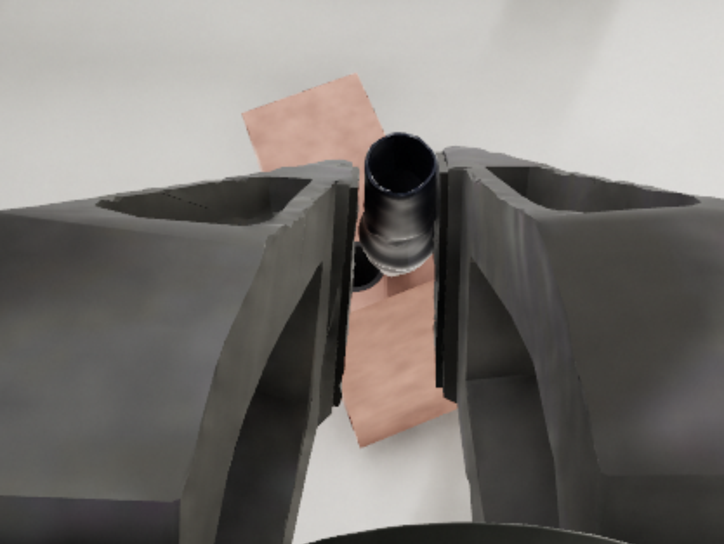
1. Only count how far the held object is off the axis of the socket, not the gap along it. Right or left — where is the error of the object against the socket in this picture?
Right
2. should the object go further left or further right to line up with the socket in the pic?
further left
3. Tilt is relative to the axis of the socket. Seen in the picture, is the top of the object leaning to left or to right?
right
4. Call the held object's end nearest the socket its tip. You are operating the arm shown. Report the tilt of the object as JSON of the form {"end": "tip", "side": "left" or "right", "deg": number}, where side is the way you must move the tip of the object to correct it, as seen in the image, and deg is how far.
{"end": "tip", "side": "right", "deg": 3.2}
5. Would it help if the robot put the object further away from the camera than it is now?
Yes
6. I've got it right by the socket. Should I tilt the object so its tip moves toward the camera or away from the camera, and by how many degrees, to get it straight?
Tip toward the camera, 19.1°
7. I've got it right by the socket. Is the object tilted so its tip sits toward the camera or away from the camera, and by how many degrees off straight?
Tip away from the camera, 19.1°
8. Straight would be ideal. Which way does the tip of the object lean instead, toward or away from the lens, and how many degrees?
Away from the lens, 19.1°
